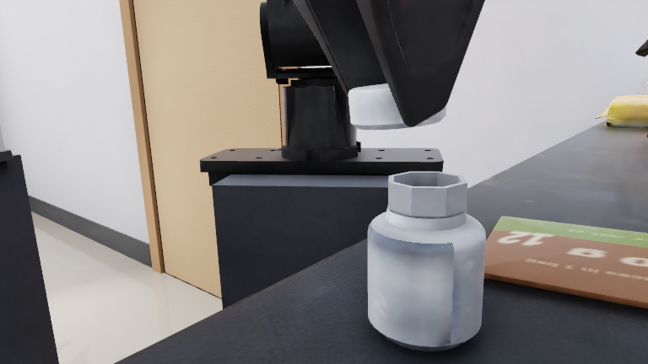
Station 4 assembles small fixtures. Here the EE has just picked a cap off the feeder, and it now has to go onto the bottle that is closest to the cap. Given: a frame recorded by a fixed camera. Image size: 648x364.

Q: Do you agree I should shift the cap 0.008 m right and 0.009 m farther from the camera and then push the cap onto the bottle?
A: No. That move goes the wrong way. Tilt the cap's rear end 4.3° right, pivoting on its leading end. Move the cap 0.008 m right and 0.009 m closer to the camera. Then slide it straight on.
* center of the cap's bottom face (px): [398, 123]
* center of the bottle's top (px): [426, 179]
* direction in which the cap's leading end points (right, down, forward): [0.11, 0.97, 0.23]
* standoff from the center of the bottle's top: 0.014 m
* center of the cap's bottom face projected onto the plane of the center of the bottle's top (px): [397, 172]
